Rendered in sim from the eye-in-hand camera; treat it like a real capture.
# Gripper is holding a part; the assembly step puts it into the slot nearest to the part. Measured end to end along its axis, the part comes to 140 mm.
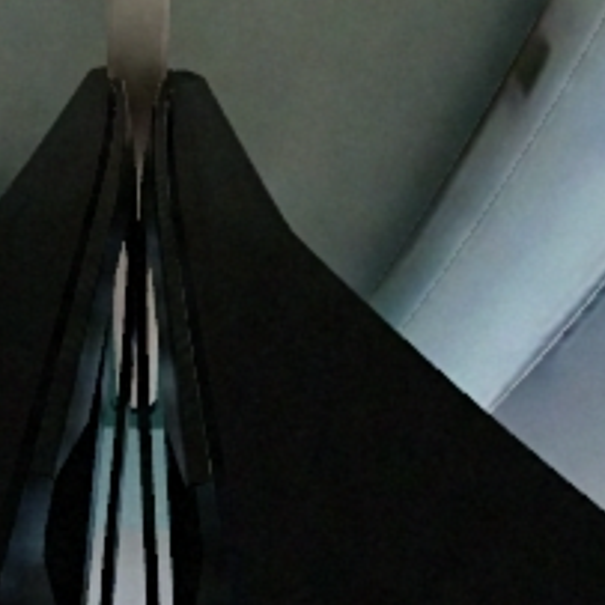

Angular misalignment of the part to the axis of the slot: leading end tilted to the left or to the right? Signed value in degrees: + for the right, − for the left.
0

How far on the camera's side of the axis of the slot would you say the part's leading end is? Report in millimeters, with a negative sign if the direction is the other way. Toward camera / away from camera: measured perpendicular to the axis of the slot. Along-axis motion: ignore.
+5.2

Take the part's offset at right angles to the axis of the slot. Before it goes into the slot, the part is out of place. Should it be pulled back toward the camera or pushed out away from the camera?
Pushed out

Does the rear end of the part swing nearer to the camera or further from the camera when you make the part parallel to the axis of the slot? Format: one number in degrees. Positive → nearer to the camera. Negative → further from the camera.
-4

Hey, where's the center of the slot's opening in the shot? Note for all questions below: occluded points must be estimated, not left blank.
(134, 404)

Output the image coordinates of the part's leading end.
(136, 404)

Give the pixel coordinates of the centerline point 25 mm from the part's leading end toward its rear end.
(136, 332)

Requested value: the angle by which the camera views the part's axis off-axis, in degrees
25°

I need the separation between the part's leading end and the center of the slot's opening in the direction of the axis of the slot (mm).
9.1 mm

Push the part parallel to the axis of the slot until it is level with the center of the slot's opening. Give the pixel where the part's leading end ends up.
(136, 429)

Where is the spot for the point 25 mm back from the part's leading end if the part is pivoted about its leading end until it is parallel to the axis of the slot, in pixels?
(137, 322)
